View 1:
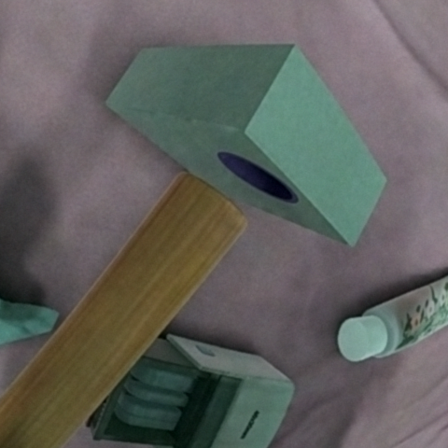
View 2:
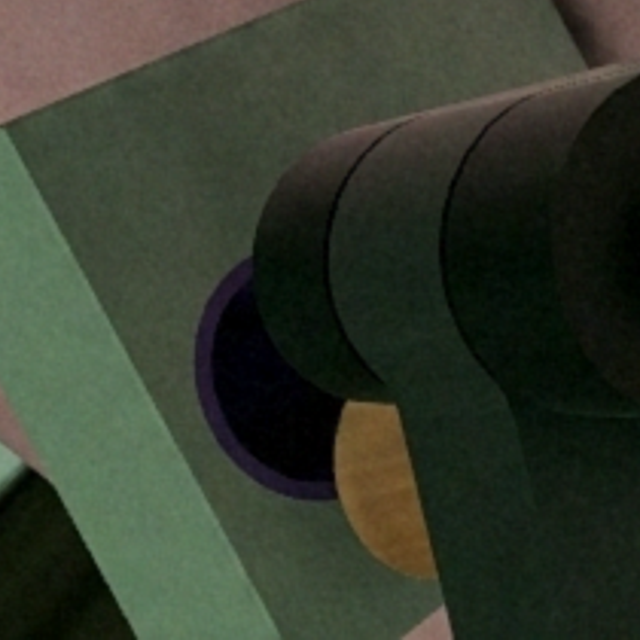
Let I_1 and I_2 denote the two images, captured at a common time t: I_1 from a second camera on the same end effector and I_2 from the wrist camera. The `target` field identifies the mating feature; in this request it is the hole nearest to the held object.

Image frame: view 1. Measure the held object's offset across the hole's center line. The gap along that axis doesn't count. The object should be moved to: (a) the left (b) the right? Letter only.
b
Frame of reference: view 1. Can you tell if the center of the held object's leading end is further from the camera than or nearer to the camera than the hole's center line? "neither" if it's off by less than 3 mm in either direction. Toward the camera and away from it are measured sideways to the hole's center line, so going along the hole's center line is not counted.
nearer
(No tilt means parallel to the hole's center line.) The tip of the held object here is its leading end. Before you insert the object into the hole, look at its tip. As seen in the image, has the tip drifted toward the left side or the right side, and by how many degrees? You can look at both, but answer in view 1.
The right side, 6 degrees
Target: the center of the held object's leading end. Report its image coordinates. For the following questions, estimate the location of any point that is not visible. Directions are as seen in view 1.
[215, 195]
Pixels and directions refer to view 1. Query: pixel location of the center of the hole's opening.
[257, 178]
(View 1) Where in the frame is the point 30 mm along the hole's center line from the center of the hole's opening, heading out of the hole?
[212, 252]
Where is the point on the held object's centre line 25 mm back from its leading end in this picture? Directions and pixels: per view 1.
[166, 258]
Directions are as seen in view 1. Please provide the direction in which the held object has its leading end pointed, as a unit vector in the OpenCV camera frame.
[0.62, -0.78, 0.07]
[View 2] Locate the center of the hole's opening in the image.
[313, 369]
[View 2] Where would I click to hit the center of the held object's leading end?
[418, 464]
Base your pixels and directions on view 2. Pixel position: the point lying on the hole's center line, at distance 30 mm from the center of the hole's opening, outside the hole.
[450, 311]
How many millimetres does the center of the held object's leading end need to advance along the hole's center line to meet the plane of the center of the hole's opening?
15 mm
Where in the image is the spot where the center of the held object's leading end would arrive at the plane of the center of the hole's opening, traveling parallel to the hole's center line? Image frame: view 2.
[352, 486]
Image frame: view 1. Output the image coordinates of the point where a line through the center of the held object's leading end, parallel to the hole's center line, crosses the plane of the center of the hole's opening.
[239, 157]
